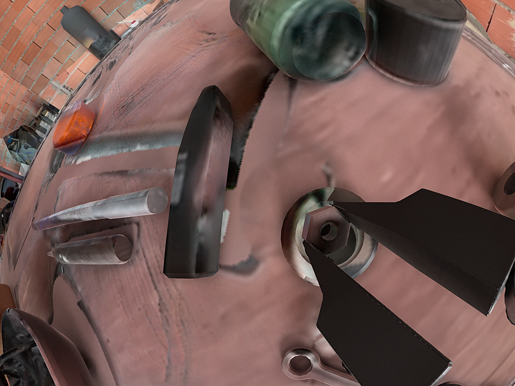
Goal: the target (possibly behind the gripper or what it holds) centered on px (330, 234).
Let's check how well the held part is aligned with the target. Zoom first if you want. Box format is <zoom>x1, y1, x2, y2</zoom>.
<zoom>260, 140, 420, 300</zoom>
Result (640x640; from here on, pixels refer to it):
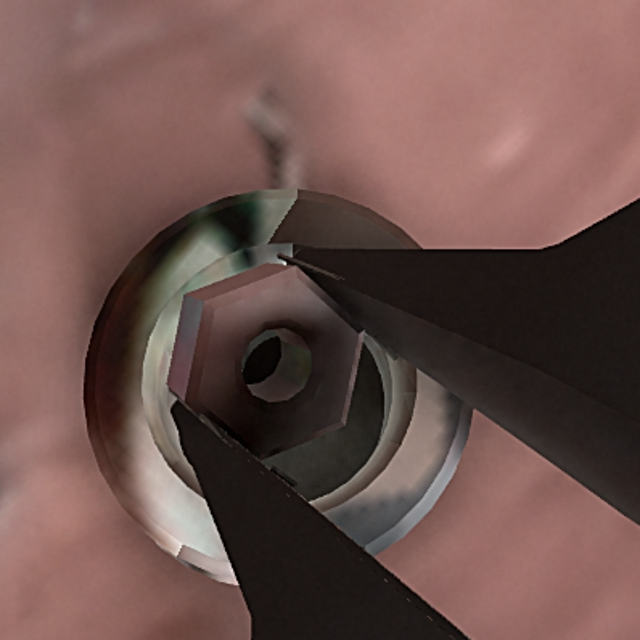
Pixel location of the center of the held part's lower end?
x=247, y=350
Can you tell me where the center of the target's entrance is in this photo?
x=280, y=379
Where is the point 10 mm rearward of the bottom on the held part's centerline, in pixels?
x=280, y=366
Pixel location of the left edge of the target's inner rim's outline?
x=145, y=388
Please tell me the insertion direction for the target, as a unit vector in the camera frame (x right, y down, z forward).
[0.31, 0.29, 0.90]
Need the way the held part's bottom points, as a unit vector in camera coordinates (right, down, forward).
[0.03, 0.03, 1.00]
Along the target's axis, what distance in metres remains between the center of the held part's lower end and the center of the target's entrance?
Unclear from nearly end-on: roughly 0.0000 to 0.0090 m. A look from the side would help.
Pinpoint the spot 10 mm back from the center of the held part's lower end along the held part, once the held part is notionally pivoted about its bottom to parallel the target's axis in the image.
x=243, y=332
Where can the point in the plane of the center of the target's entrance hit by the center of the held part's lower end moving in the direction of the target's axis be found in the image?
x=249, y=356
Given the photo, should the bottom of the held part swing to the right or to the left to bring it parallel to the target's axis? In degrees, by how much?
16 degrees right
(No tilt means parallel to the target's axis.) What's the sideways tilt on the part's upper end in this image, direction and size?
Right, 16°
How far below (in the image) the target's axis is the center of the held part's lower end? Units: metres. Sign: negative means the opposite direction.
-0.0024
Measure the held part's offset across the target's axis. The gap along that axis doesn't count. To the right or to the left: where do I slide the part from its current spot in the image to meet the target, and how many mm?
To the right, 2.8 mm
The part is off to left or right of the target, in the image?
Left
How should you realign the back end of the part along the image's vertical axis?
Tilt it up
